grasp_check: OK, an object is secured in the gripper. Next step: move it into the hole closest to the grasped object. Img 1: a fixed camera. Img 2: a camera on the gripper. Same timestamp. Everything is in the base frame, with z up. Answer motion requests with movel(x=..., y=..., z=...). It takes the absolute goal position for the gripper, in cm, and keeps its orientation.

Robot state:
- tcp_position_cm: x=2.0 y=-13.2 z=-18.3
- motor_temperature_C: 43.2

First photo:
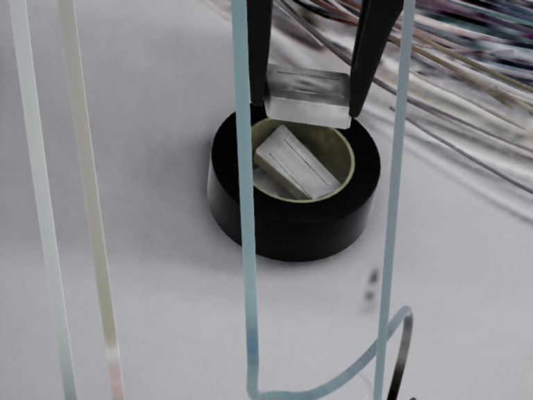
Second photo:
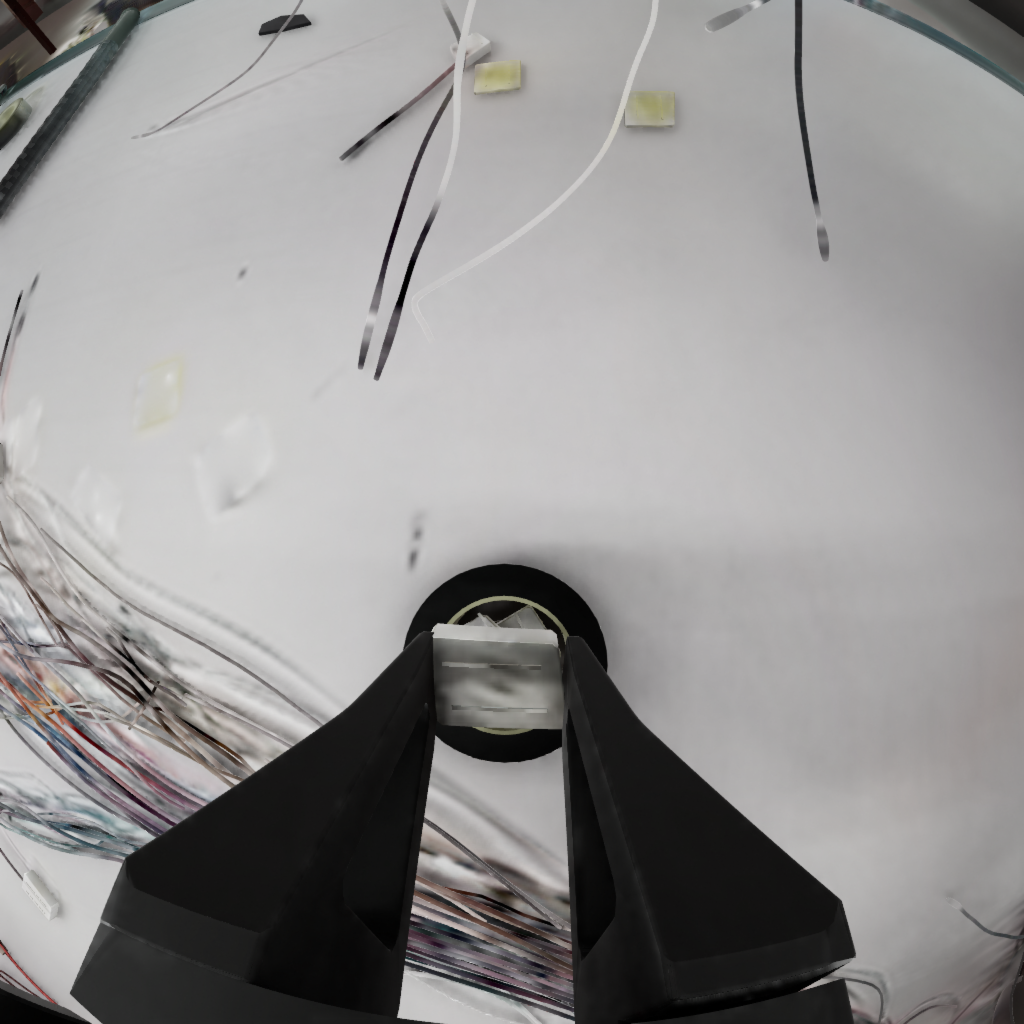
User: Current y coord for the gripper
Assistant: -13.2 cm
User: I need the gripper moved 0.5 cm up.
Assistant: movel(x=2.0, y=-13.2, z=-17.8)
